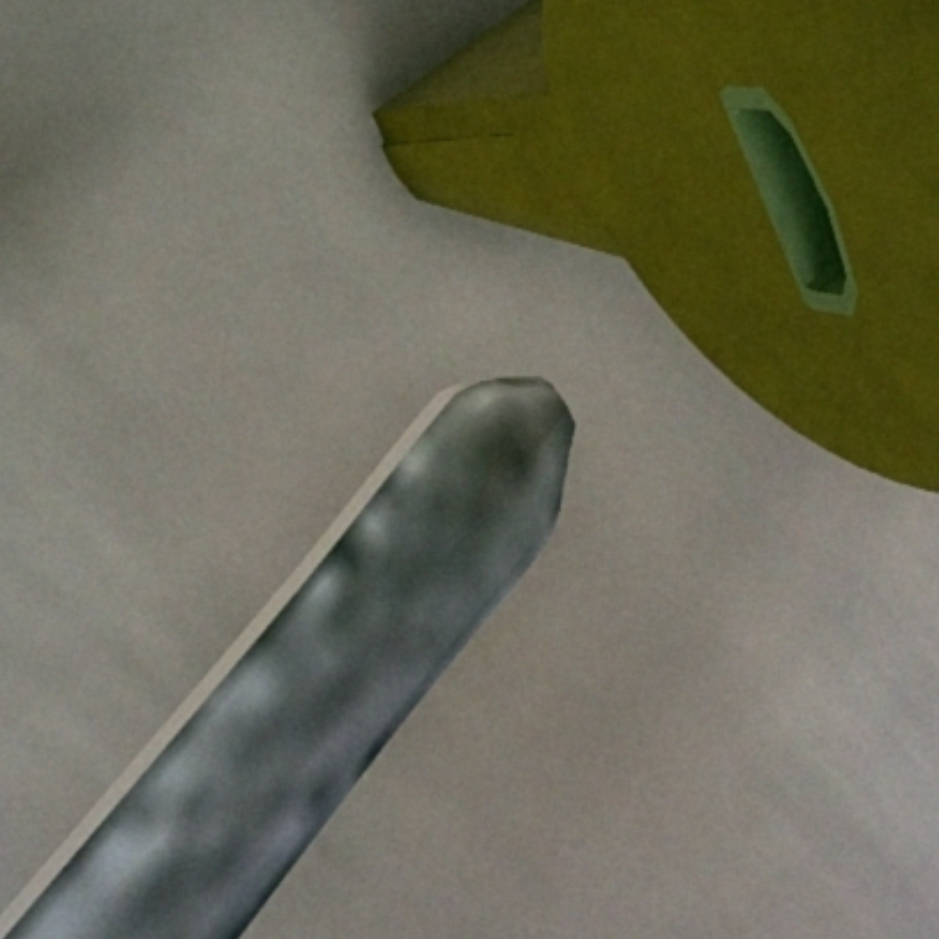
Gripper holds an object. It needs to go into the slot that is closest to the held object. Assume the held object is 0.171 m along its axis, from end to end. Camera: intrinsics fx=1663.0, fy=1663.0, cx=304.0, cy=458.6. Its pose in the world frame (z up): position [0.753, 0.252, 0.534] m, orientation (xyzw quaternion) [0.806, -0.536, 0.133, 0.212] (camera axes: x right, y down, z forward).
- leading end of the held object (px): (552, 404)
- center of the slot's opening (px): (797, 204)
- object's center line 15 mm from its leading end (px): (377, 625)
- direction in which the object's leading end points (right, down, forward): [0.59, -0.67, 0.45]
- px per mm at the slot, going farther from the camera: 10.8
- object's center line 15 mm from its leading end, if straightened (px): (317, 593)
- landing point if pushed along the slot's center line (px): (816, 192)
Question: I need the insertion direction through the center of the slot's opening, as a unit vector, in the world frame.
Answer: [0.84, -0.54, 0.00]
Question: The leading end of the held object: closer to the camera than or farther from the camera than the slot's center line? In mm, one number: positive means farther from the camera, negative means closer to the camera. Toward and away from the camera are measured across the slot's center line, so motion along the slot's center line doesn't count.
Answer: -2.0
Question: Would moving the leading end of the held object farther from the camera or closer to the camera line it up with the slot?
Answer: farther
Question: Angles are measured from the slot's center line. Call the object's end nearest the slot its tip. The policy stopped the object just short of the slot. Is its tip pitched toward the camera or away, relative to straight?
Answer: Its tip is pitched away from the camera.
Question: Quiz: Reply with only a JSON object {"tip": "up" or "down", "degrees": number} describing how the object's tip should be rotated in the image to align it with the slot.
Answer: {"tip": "down", "degrees": 11}
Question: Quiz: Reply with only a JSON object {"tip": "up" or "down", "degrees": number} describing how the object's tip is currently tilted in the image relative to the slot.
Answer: {"tip": "up", "degrees": 11}
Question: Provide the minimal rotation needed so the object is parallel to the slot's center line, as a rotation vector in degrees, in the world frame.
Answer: [-8, -13, -4]
